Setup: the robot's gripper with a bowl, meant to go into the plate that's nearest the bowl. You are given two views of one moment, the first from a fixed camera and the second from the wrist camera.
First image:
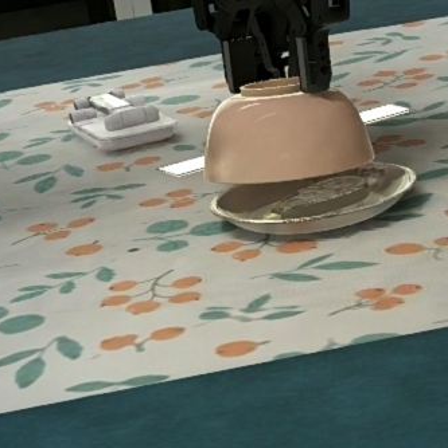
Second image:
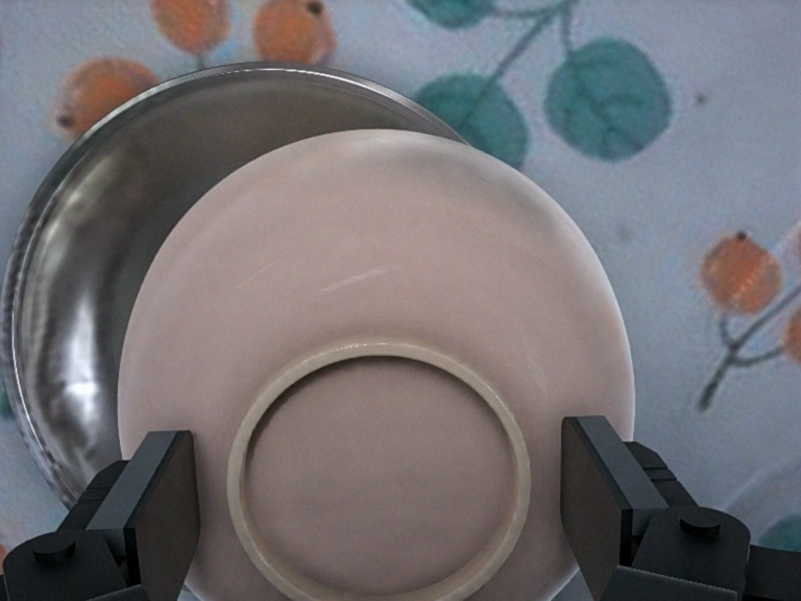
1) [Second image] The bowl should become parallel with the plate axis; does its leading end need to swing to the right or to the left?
Right
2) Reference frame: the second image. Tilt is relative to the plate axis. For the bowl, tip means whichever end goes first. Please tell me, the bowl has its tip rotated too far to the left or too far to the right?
Too far to the left.
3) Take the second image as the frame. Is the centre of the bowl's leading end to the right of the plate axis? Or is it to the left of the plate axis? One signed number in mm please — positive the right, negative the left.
27
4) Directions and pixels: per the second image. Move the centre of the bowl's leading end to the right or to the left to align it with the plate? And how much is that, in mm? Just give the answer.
Left, 27 mm
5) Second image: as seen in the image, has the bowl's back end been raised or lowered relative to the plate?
it's been lowered.
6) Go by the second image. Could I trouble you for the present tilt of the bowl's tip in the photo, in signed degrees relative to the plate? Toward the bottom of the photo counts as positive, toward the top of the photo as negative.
-5°
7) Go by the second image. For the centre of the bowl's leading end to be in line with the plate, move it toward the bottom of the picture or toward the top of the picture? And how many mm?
Up, 6 mm
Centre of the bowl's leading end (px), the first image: (289, 167)
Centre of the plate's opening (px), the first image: (313, 189)
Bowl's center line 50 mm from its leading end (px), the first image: (280, 96)
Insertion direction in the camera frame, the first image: [0.14, 0.94, 0.32]
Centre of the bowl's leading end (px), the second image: (378, 381)
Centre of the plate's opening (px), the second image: (273, 348)
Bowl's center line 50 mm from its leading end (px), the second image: (379, 467)
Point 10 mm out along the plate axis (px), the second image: (266, 356)
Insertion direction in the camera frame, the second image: [0.03, -0.14, 0.99]
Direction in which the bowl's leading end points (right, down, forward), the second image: [-0.03, -0.22, 0.97]
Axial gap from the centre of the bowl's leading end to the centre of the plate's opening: 12 mm
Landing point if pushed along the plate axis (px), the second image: (380, 370)
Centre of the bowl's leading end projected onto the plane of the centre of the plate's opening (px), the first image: (291, 184)
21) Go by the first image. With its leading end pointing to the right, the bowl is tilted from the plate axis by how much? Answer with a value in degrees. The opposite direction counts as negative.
-2
